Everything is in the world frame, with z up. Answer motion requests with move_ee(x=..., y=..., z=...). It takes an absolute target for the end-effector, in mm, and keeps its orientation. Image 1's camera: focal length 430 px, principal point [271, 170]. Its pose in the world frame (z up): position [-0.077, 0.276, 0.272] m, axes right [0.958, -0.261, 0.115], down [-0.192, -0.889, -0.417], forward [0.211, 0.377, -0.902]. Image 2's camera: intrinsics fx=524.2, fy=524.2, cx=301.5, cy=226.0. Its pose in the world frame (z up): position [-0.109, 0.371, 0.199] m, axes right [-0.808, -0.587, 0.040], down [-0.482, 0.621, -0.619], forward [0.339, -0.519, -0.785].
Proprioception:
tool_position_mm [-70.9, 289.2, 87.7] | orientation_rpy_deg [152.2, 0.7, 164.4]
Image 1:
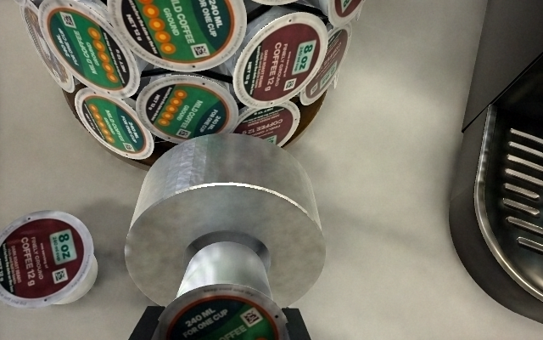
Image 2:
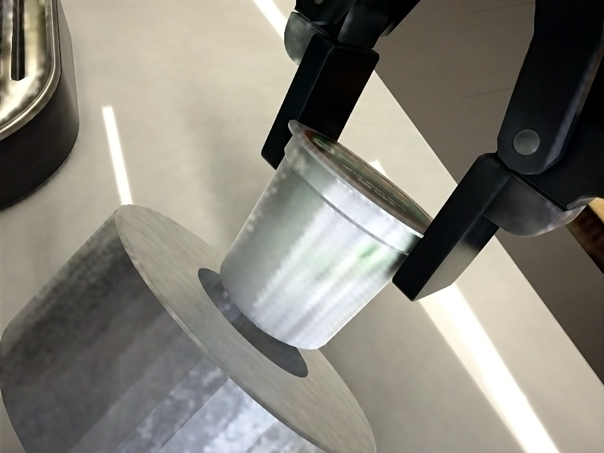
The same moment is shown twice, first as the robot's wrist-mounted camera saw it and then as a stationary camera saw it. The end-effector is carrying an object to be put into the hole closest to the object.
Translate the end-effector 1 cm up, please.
move_ee(x=-70.9, y=289.2, z=97.7)
